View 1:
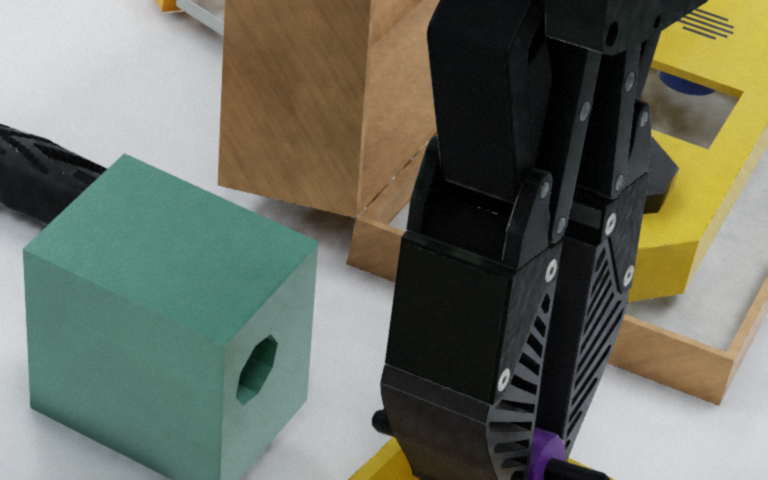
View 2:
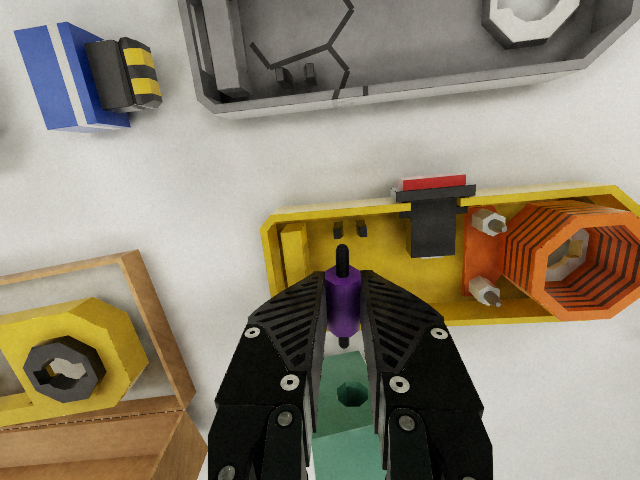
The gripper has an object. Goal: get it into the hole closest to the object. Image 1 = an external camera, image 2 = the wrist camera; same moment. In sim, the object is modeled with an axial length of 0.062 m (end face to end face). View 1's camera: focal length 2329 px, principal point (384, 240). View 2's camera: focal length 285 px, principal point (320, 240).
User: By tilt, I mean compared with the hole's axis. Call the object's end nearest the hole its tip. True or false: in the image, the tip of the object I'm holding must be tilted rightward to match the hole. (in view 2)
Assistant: True
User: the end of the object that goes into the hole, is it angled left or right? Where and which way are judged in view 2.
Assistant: left
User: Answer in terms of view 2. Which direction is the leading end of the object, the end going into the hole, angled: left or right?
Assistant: left
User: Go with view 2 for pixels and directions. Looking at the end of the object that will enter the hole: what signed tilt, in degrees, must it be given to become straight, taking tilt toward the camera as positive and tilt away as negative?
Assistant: 12°
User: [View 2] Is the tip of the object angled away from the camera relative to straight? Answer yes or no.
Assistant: yes
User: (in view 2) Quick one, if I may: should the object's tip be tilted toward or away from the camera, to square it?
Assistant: Toward
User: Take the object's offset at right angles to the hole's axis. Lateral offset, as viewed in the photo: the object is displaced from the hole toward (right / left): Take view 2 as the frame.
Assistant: Left
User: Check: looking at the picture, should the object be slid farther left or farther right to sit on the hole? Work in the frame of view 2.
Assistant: Farther right
